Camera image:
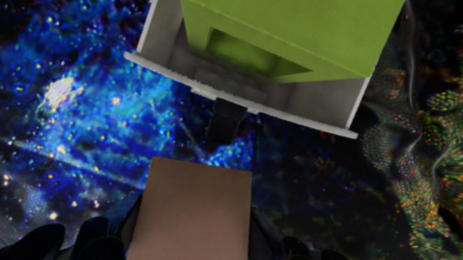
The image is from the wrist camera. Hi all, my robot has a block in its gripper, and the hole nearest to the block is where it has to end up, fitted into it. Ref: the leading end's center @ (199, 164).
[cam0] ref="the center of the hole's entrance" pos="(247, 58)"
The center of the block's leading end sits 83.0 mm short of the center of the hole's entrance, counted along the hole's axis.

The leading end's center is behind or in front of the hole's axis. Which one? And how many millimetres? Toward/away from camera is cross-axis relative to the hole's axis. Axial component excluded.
Hard to tell from this view: probably between 8.0 mm in front and 4.0 mm behind. A closer look or another angle would help.
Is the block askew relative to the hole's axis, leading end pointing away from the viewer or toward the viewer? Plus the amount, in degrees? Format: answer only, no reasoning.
Away, 23°
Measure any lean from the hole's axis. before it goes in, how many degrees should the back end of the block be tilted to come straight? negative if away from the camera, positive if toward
-23°
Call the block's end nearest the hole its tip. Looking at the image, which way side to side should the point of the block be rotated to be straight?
Right
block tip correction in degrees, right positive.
14
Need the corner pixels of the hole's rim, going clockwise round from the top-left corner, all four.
(210, 26), (314, 71), (268, 77), (204, 51)
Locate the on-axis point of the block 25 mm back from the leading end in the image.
(193, 203)
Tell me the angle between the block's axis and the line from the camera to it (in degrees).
88°
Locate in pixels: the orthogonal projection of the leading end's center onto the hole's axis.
(203, 166)
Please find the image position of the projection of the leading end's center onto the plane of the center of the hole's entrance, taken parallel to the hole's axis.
(243, 57)
